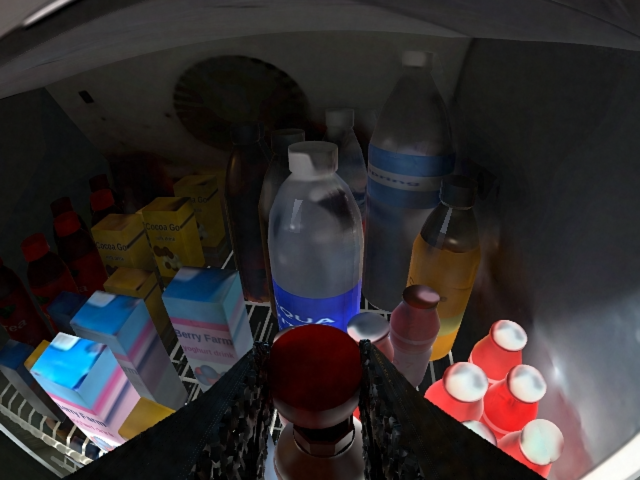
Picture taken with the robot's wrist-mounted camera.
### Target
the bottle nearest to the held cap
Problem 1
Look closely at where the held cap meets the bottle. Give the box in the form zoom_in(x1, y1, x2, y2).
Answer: zoom_in(210, 300, 390, 480)
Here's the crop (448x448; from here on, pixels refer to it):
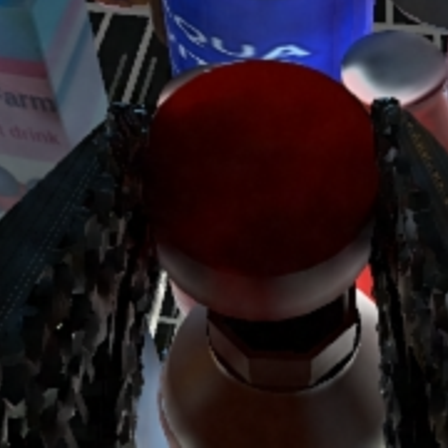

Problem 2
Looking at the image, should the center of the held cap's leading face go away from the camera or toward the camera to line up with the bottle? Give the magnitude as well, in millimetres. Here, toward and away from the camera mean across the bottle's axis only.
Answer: 1.9 mm away

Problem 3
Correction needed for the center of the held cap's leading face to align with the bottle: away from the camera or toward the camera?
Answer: Away

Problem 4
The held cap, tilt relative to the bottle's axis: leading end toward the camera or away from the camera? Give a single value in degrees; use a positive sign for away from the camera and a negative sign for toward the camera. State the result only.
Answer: 12

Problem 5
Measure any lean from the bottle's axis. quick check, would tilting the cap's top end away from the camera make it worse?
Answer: no

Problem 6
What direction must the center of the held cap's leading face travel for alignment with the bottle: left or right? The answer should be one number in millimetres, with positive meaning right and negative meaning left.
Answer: 2.2

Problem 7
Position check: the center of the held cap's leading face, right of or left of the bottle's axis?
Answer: Left

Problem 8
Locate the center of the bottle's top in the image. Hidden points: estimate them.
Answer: (282, 294)

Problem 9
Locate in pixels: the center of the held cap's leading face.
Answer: (263, 209)

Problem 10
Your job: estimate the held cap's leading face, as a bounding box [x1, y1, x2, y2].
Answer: [147, 109, 381, 320]

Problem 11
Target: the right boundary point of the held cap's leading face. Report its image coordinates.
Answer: (381, 203)

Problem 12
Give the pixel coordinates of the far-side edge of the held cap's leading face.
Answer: (261, 109)

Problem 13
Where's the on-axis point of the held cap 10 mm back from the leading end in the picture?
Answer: (262, 178)

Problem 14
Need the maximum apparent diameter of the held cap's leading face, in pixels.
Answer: 235

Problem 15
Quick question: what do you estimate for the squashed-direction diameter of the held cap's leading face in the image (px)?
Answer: 210

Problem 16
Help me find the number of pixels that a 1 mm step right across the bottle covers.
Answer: 6.4

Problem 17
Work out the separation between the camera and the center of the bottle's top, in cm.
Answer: 13.5 cm

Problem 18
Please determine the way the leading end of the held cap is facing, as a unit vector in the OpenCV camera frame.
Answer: [0.01, 0.74, 0.68]

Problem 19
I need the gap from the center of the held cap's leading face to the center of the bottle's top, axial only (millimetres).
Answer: 27.8

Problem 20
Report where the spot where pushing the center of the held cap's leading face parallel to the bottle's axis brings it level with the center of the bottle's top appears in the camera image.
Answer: (268, 304)
